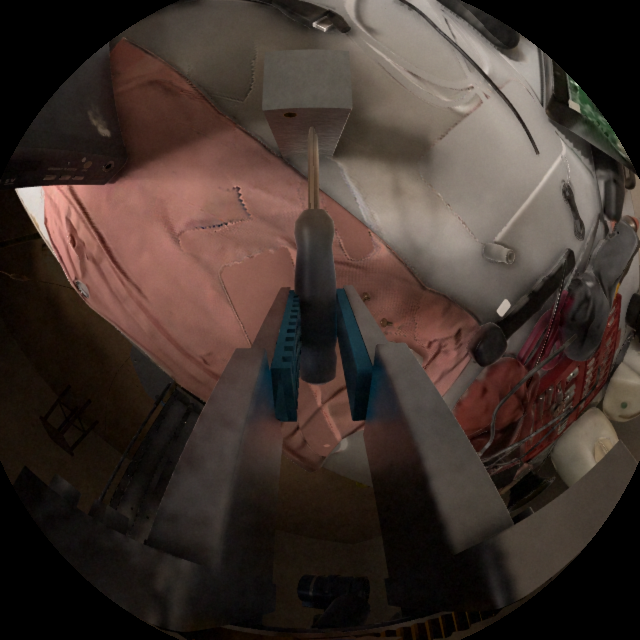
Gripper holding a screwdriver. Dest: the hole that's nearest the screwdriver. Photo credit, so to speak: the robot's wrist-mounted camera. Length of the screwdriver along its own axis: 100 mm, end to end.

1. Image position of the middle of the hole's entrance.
(290, 115)
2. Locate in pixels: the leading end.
(312, 126)
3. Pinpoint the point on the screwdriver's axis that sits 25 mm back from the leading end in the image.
(313, 182)
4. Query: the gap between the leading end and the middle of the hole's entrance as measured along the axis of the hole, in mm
2.2
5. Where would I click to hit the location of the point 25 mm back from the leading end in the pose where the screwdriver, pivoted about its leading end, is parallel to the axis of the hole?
(313, 185)
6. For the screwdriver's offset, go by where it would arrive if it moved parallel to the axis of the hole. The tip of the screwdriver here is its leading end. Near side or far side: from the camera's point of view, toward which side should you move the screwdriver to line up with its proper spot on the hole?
Near side
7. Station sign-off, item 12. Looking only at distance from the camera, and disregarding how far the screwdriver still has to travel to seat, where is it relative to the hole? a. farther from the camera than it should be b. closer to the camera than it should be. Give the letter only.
a
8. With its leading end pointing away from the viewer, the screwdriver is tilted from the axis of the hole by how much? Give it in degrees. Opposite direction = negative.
+11
